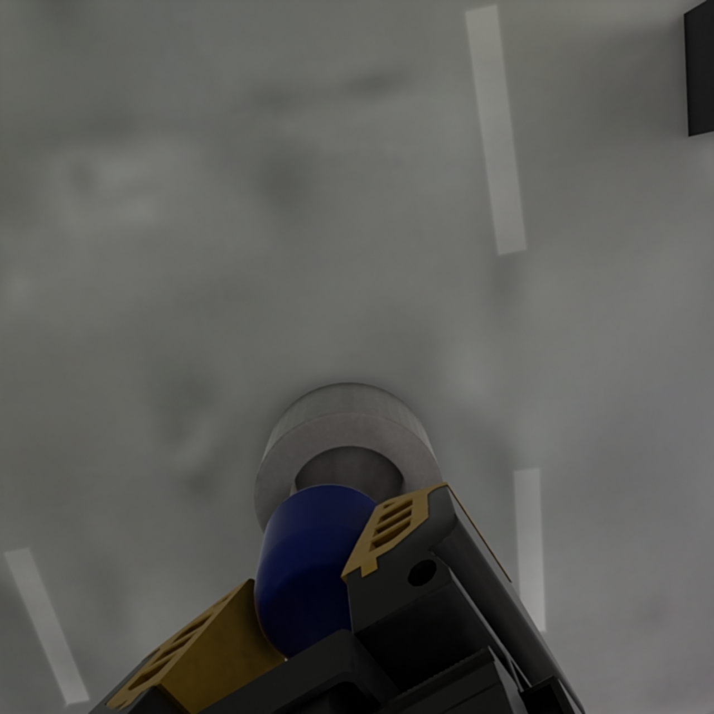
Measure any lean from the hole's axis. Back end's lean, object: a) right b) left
a
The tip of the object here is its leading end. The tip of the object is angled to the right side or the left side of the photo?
It is angled to the left side.
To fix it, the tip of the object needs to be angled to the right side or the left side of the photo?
It needs to be angled to the right side.
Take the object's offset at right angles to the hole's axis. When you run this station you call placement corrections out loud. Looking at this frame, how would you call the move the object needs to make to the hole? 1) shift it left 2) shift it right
2
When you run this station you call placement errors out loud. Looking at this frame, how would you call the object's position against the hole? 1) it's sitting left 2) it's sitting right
1
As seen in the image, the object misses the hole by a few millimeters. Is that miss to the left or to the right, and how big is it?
To the left, 7.3 mm
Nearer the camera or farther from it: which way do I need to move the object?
Nearer the camera.
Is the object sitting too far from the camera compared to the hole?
Yes
